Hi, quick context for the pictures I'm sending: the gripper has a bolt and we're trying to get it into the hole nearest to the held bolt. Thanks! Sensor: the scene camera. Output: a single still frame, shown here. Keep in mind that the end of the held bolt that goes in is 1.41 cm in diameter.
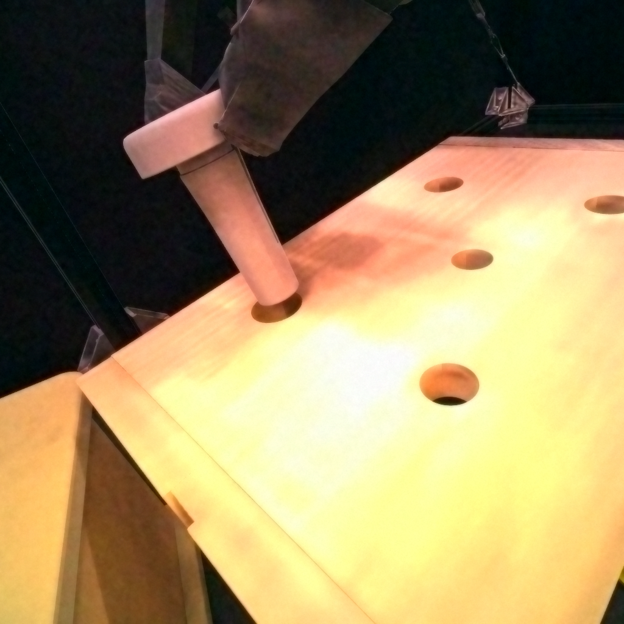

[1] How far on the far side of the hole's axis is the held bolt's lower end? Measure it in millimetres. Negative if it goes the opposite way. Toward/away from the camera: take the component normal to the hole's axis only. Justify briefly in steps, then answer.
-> Bottom at [279, 293], hole at [276, 306]
Gap along the axis ≈ 3.3 mm
Pushed straight in, it lands at [282, 301]
Its miss has a component of 2.2 px away from the camera
Scale that way ≈ 1.75 px/mm
Offset = 2.2 / 1.75 = 1.3 mm
=> 1.3

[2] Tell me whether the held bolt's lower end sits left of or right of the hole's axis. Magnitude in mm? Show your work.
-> Bottom at [279, 293], hole at [276, 306]
Gap along the axis ≈ 3.3 mm
Pushed straight in, it lands at [282, 301]
Its miss has a component of 6.6 px right
Scale that way ≈ 3.21 px/mm
Offset = 6.6 / 3.21 = 2.1 mm
=> Right, 2.1 mm

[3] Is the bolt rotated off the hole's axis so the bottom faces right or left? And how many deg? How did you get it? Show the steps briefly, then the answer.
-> Bottom at [279, 293]
50 mm back along its center line: [193, 133]
If it were straight, that would be at [223, 124]
The difference has a component of 31.8 px left
At about 4.07 px/mm, that's 31.8 / 4.07 = 7.8 mm
Its back end leans asin(7.8 / 50) = 9° that way, so its bottom points right
=> Right, 9 degrees

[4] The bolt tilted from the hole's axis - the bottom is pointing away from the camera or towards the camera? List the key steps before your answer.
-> If it were straight, the bolt would be seen about 58° from end-on
It's seen about 67° from end-on
Its back end leans 67 - 58 = 9° away from the camera, so its bottom points towards the camera
=> Towards
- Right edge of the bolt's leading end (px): [299, 283]
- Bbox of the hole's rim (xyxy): [251, 290, 302, 322]
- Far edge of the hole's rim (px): [272, 292]
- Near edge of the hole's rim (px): [281, 320]
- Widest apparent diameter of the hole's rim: 53 px
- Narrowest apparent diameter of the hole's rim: 29 px
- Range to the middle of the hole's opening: 13.0 cm
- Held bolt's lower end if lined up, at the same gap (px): [273, 297]
